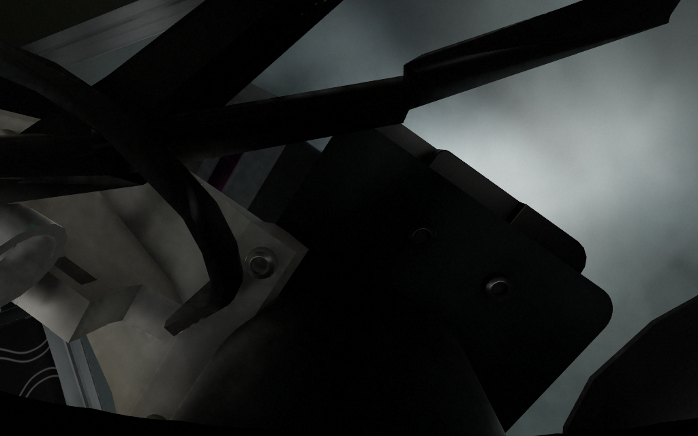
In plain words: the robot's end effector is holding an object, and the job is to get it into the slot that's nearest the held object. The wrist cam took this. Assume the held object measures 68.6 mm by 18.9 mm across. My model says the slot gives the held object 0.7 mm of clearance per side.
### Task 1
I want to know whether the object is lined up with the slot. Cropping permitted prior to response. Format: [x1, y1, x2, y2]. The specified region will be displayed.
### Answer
[30, 0, 390, 360]
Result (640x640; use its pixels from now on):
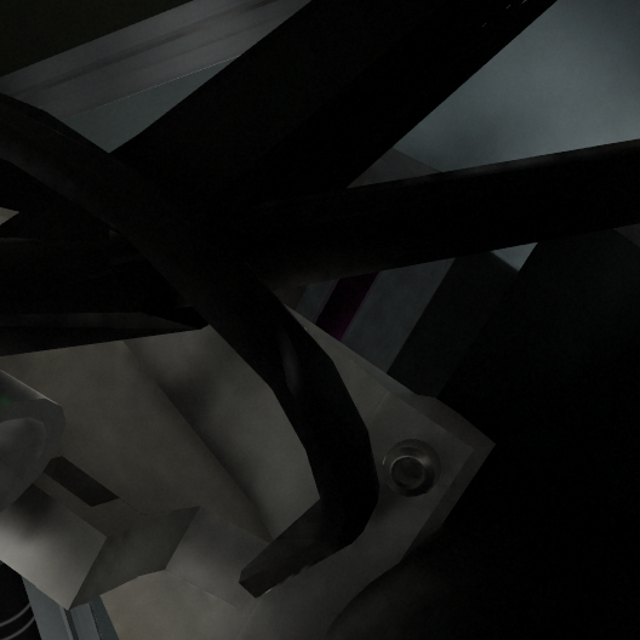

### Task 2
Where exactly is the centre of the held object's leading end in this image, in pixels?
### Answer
x=415, y=342

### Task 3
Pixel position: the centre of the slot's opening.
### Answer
x=324, y=338

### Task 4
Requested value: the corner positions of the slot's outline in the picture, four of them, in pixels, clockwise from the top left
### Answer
x=360, y=242, x=392, y=247, x=295, y=418, x=255, y=430

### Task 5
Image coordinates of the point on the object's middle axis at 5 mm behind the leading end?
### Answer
x=428, y=352

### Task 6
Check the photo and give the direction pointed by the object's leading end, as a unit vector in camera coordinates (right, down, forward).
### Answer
[-0.80, -0.58, 0.15]

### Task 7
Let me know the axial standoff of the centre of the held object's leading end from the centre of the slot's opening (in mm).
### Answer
31.1

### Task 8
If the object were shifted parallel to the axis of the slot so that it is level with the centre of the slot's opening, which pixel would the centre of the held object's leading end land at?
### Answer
x=330, y=280

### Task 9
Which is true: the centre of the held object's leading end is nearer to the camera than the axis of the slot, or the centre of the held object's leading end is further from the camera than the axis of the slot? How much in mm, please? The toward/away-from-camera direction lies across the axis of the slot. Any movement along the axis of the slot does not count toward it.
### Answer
21.1 mm nearer

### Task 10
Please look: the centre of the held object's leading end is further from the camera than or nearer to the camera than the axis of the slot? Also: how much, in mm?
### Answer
21.1 mm nearer

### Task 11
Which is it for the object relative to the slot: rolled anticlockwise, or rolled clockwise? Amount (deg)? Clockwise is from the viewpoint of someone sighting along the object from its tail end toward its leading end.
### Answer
1° clockwise

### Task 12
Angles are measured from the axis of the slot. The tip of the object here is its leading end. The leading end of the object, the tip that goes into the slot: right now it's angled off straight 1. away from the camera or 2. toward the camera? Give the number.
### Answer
1

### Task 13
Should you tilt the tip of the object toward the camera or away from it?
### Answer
toward

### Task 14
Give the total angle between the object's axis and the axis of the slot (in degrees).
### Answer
4
